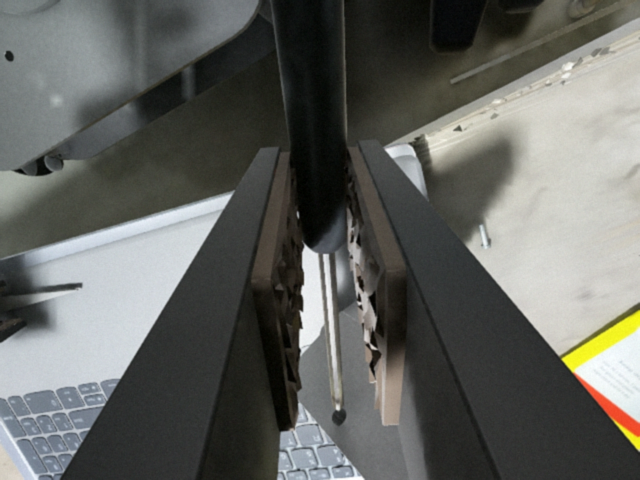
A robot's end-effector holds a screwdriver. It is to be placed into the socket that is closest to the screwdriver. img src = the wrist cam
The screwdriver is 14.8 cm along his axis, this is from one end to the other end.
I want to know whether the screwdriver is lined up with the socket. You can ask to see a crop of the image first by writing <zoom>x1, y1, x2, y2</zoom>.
<zoom>250, 340, 380, 470</zoom>
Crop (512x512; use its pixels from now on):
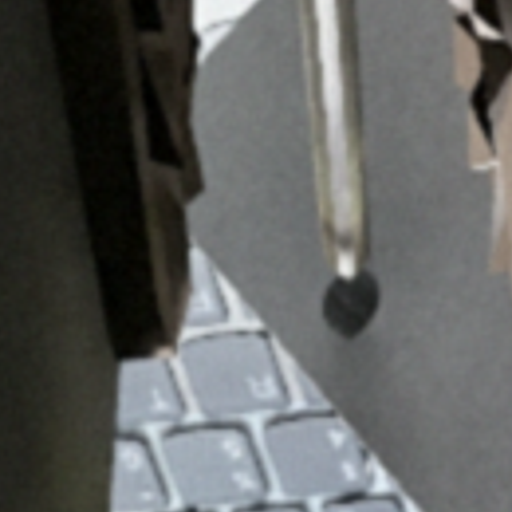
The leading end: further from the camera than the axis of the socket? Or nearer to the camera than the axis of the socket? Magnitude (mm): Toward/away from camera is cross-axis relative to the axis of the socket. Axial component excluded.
1.4 mm further
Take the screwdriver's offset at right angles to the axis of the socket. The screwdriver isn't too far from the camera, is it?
Yes, it is.
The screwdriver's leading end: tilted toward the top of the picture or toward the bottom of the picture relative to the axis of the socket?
Down
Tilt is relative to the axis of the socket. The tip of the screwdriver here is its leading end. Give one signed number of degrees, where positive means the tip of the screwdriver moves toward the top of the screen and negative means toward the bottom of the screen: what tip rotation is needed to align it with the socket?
20
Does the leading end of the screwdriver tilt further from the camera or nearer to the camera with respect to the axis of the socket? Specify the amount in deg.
18° further
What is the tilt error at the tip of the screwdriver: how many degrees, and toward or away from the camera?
18° away from the camera
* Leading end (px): (349, 281)
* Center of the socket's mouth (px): (350, 303)
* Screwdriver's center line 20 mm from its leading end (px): (339, 147)
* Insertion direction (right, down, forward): [0.52, 0.69, 0.50]
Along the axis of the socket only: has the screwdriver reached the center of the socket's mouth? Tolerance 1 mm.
Yes
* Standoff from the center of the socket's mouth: 0.2 mm
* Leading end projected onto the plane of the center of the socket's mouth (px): (350, 282)
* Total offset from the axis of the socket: 1.9 mm
